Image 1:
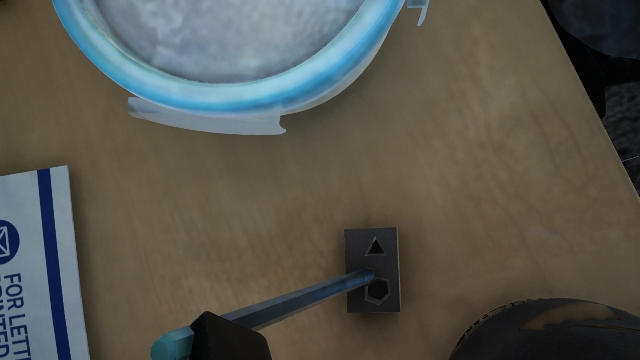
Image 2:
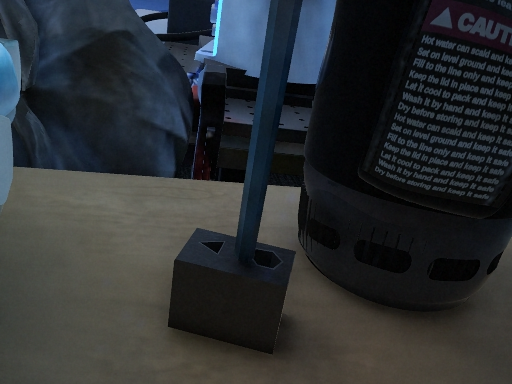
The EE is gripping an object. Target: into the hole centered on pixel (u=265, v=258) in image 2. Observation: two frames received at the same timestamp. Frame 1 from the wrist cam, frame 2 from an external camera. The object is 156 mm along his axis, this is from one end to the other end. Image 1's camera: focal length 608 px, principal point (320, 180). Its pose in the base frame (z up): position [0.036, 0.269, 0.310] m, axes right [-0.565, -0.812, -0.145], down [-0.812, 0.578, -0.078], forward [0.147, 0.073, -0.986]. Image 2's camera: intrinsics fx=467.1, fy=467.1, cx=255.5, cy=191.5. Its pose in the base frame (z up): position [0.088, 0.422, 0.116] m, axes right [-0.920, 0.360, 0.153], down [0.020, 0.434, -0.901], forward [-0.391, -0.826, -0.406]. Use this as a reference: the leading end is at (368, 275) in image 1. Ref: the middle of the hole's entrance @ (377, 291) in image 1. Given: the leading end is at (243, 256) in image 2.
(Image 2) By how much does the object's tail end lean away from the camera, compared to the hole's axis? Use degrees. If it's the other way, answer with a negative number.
-13
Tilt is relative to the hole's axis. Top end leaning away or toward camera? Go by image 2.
toward
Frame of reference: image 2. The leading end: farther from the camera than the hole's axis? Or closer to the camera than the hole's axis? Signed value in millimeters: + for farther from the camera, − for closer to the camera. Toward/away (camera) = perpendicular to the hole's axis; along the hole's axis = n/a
-3.0
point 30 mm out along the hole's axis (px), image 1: (373, 298)
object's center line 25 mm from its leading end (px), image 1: (350, 281)
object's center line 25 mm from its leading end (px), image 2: (253, 200)
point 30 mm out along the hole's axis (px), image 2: (280, 181)
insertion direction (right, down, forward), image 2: [-0.15, 0.90, 0.41]
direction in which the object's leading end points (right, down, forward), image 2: [-0.13, 0.78, 0.61]
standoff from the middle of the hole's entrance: 1.0 mm
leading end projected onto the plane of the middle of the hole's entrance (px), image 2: (243, 258)
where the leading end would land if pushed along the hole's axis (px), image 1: (368, 275)
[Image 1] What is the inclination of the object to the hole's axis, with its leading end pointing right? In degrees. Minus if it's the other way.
13
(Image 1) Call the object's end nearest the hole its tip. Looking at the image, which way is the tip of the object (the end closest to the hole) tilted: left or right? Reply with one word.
right
